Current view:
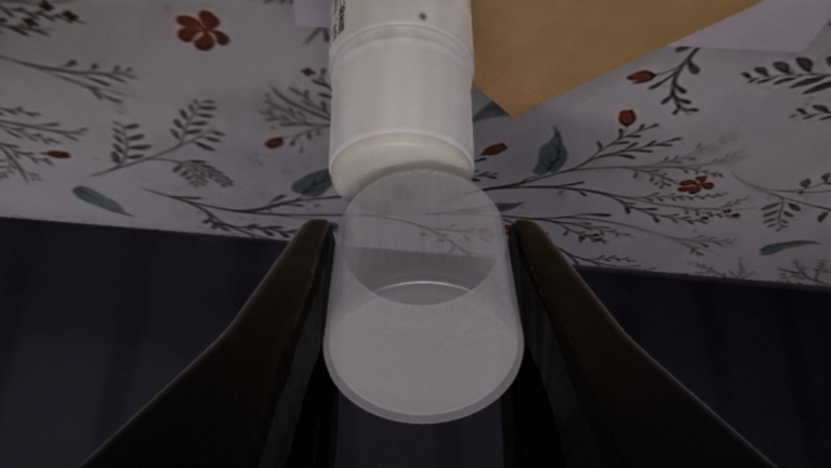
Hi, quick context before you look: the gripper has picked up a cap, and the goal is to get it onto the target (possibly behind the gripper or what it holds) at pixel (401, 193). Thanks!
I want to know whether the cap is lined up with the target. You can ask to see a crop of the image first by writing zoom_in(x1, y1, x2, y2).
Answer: zoom_in(290, 100, 640, 450)
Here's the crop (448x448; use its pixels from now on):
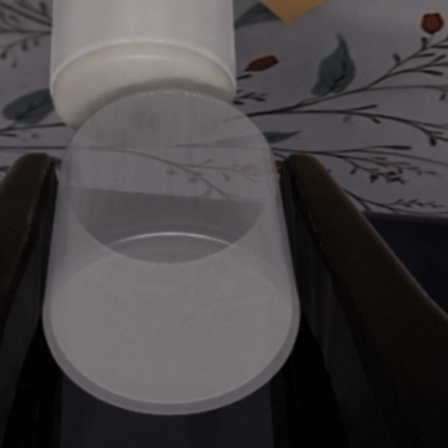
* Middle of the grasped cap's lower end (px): [168, 183]
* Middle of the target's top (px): [143, 119]
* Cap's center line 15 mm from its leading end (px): [169, 263]
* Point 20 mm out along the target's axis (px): [143, 272]
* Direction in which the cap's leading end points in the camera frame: [-0.01, -0.56, 0.83]
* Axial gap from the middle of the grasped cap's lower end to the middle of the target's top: 8.6 mm
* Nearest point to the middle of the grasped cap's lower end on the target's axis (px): [143, 182]

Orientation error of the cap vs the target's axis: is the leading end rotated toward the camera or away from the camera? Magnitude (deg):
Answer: Away, 29°

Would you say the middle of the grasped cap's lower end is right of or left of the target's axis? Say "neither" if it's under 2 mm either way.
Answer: Right

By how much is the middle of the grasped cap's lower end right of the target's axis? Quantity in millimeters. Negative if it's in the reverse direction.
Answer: 3.0
